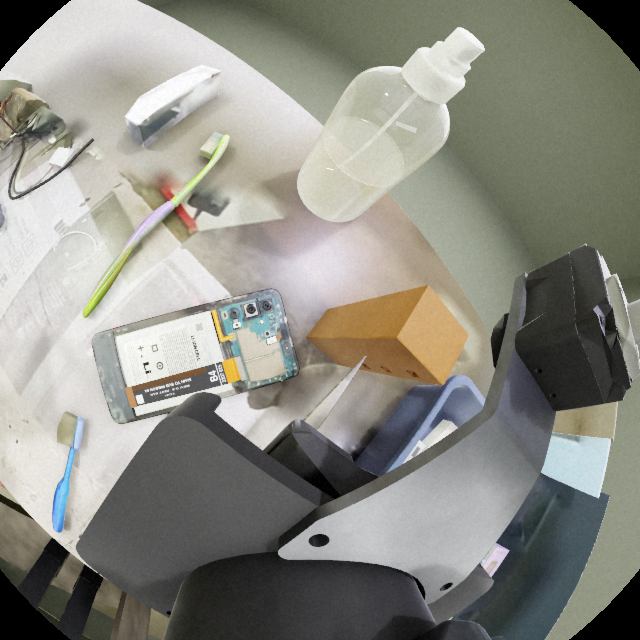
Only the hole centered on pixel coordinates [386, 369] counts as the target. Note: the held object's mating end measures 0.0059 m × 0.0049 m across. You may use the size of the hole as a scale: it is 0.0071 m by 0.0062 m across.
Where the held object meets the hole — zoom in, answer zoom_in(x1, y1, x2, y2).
zoom_in(310, 320, 420, 430)
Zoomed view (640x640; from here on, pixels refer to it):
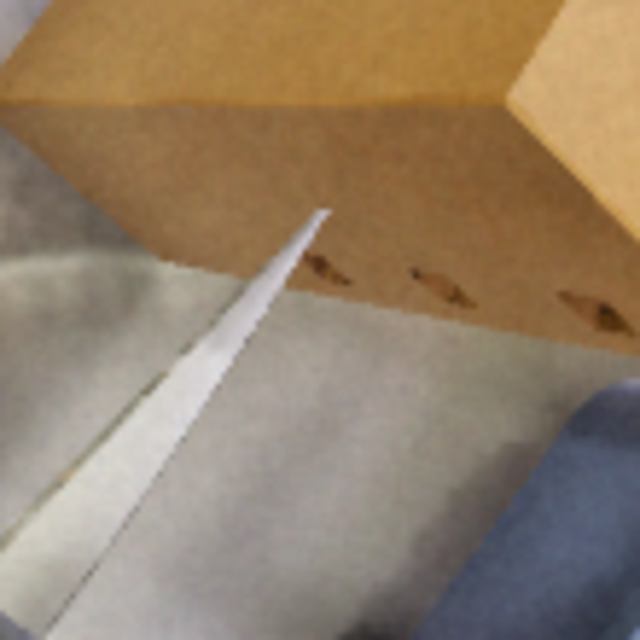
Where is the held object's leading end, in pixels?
(323, 209)
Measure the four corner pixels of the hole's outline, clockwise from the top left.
(405, 268), (444, 274), (482, 309), (442, 302)
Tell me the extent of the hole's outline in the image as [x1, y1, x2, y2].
[405, 268, 482, 309]
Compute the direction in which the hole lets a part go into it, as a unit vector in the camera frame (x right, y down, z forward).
[0.59, -0.76, 0.27]
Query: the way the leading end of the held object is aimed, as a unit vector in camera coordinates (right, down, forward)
[0.63, -0.73, 0.26]
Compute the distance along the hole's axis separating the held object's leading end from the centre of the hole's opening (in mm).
3
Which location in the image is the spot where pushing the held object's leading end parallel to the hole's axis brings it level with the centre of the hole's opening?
(340, 185)
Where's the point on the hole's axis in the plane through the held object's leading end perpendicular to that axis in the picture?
(427, 312)
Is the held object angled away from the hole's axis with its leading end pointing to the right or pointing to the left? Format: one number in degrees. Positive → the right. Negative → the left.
3
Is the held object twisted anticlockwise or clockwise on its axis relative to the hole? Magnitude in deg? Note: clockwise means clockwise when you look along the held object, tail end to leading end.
Can't tell exactly from this view: probably between 9° clockwise and 36° anticlockwise. A closer look or another angle would help.
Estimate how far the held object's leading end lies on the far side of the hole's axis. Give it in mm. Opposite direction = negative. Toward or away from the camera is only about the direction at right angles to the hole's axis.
-11
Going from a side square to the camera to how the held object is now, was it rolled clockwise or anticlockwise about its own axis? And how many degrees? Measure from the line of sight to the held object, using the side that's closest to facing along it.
Unclear from this view: somewhere between 24° clockwise and 22° anticlockwise. A closer look or another angle would help.
